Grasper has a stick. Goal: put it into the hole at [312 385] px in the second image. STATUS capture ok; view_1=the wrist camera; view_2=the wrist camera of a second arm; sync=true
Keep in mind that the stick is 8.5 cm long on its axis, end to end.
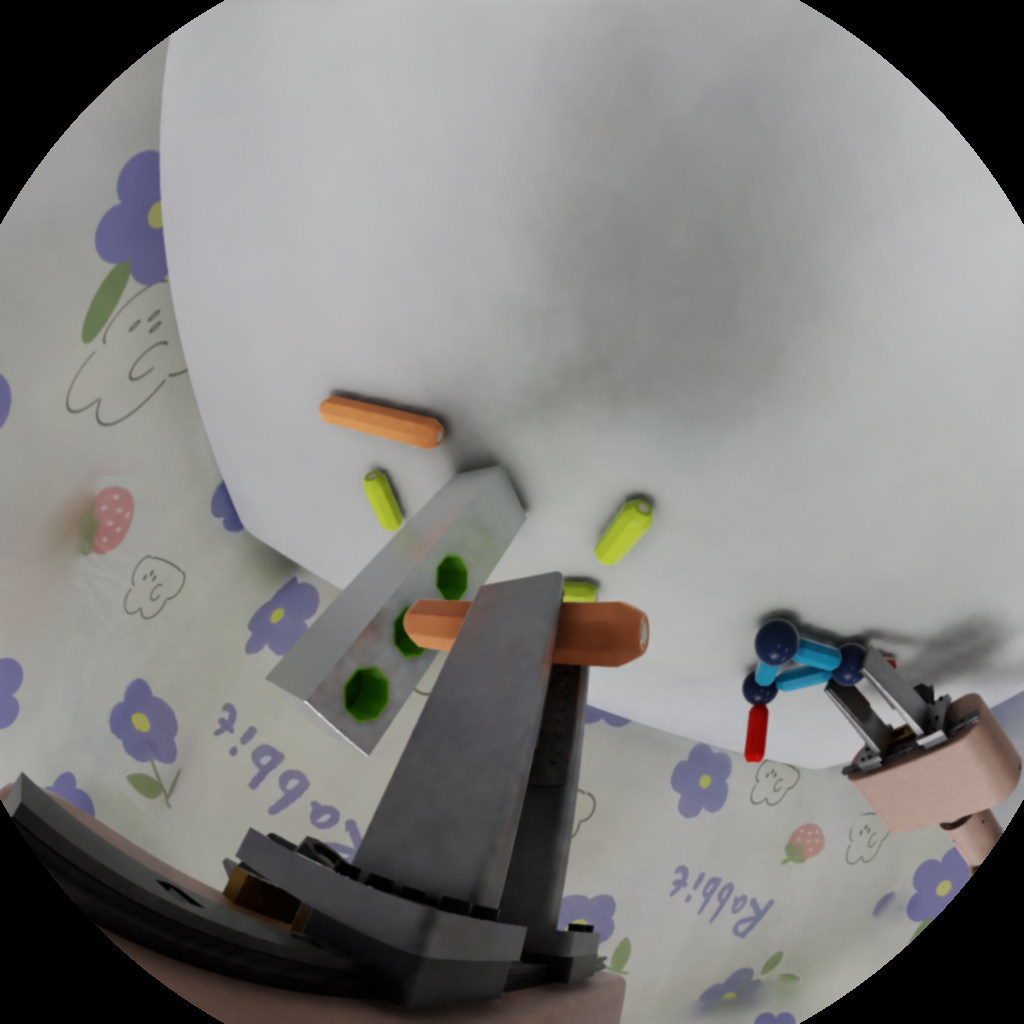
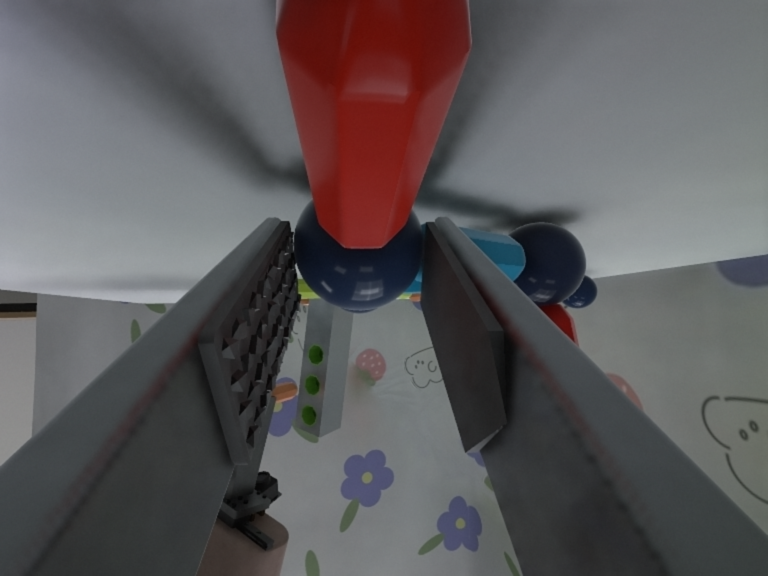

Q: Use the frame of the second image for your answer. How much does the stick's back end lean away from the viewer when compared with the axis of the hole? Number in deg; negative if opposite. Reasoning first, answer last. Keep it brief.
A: Leading end at [294, 389]
20 mm back along its center line: [279, 392]
If it were straight, that would be at [280, 392]
The difference has a component of 0.1 px away from the viewer
At about 0.67 px/mm, that's 0.1 / 0.67 = 0.1 mm
Its back end leans asin(0.1 / 20) = 0° that way
Answer: 0

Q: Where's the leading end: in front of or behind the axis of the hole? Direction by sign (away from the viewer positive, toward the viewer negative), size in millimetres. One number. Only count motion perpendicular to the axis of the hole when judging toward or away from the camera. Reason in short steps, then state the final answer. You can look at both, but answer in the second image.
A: The second image: leading end at [294, 389], hole at [312, 385]
The first image: leading end at [414, 621], hole at [413, 631]
Let g be the gap along the axis, d the offset away from the second image's camera, and s the offset downward in the second image
s ≈ -1.0 mm
In the second image it looks 19.5 mm out along the axis: 0.7 g + 0.72 d = 19.5
In the first image it looks -0.1 mm out along the axis: 0.68 g - 0.72 d - 0.16 s = -0.1
Solving: g = 13.9 mm, d = 13.5 mm
Answer: +13.5
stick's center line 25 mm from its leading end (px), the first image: [465, 626]
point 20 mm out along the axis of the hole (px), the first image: [448, 636]
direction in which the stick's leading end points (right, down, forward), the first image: [-0.83, 0.11, 0.55]
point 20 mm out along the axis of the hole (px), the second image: [299, 388]
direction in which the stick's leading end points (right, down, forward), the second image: [0.52, 0.06, 0.85]
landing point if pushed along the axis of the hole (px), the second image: [303, 386]
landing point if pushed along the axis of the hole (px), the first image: [390, 618]
